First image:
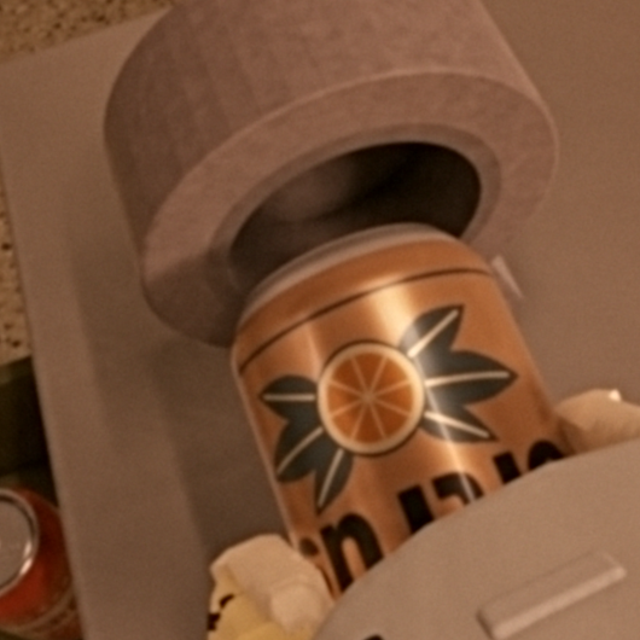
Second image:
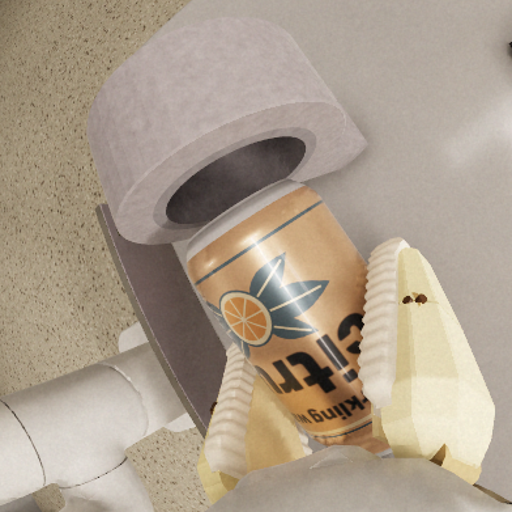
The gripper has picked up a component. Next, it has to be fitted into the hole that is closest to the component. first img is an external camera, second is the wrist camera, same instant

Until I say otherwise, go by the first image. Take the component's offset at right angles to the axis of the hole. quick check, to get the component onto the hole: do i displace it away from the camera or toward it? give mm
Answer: toward the camera, 1 mm
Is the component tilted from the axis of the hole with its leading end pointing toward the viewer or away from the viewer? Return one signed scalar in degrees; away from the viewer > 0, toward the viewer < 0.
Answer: -10
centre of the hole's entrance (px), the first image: (357, 235)
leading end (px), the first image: (344, 279)
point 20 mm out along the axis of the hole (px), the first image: (386, 301)
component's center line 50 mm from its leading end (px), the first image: (423, 473)
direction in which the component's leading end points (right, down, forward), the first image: [-0.35, -0.87, 0.34]
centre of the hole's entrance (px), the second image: (238, 184)
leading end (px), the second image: (238, 212)
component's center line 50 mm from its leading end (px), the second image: (304, 309)
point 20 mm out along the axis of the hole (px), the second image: (260, 225)
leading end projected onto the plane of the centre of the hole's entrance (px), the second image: (228, 193)
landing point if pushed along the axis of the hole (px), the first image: (331, 248)
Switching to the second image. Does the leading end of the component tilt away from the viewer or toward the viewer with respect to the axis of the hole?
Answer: toward
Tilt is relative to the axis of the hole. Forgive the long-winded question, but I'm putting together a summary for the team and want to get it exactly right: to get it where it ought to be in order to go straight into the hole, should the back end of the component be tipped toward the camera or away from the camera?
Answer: Toward
